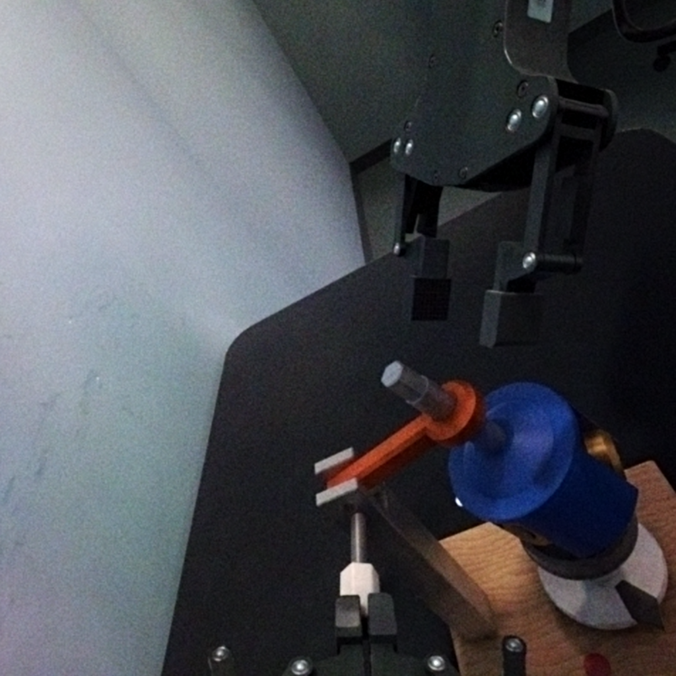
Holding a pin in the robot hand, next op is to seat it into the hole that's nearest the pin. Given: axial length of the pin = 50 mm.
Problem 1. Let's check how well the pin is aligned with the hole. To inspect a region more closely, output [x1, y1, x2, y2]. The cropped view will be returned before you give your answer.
[300, 470, 420, 590]
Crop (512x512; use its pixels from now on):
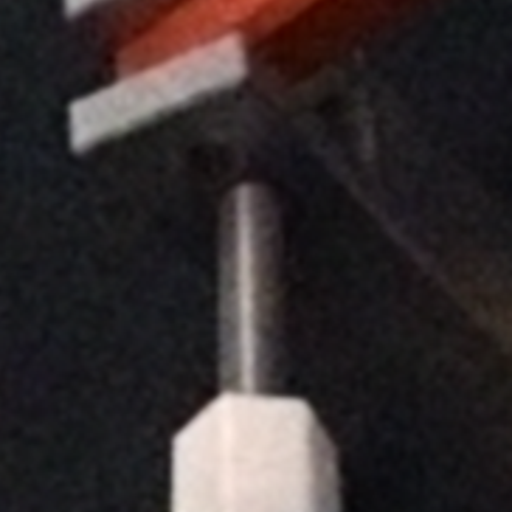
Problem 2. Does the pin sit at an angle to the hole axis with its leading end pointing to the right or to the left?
Right
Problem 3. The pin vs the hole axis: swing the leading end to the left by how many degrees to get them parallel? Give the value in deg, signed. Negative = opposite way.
4
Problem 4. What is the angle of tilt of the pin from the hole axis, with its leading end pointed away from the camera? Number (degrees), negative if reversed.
11
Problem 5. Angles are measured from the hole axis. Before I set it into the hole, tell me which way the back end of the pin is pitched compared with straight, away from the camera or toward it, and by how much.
Toward the camera by 11°
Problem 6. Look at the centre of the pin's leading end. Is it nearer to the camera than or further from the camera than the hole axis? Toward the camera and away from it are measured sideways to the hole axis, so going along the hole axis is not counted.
Further
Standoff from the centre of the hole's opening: 3.2 mm
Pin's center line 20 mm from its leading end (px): (253, 366)
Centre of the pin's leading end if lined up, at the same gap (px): (210, 192)
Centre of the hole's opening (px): (207, 164)
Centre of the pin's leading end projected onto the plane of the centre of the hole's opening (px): (246, 171)
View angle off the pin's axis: 46 degrees
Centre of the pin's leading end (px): (249, 199)
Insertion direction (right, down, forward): [-0.06, -0.61, 0.79]
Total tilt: 11 degrees
